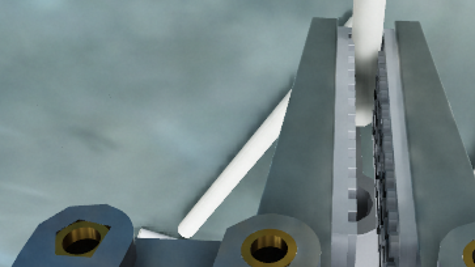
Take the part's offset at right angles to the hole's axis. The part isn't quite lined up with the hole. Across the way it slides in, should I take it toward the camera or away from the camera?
away
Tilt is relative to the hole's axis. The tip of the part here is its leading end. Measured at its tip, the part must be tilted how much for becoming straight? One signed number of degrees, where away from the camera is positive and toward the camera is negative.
-3.7°
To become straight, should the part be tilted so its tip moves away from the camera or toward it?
It should be tilted so its tip moves toward the camera.
